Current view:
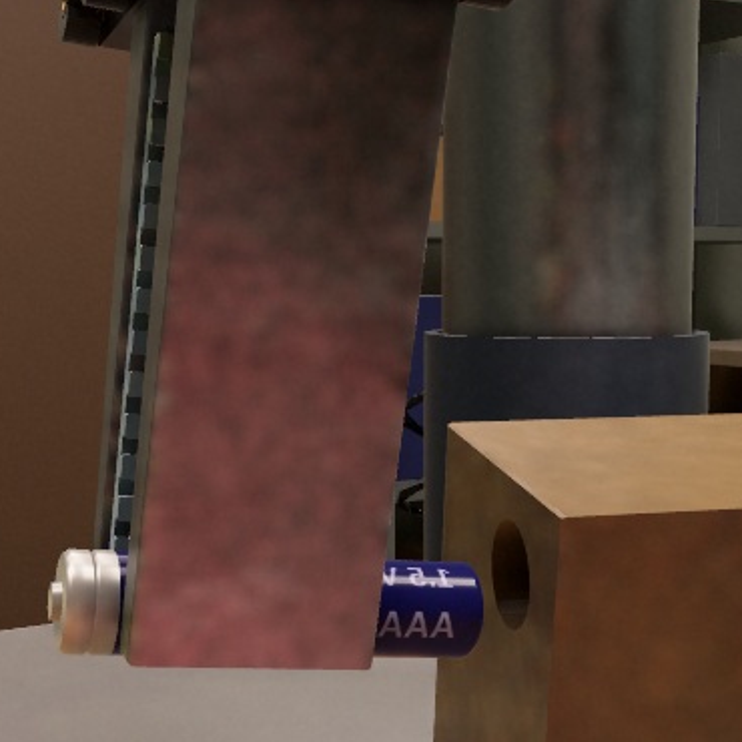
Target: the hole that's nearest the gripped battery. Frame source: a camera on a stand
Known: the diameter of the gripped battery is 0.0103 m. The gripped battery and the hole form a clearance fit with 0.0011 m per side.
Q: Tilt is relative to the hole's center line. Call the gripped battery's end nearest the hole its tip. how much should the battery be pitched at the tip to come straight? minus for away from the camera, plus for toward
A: +7°
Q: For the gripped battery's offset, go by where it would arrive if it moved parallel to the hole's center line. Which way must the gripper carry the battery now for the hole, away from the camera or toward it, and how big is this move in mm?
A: Away from the camera, 4 mm.
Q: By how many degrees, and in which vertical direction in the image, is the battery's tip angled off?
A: 5° down
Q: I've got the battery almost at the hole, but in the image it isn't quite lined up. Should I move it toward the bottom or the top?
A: top
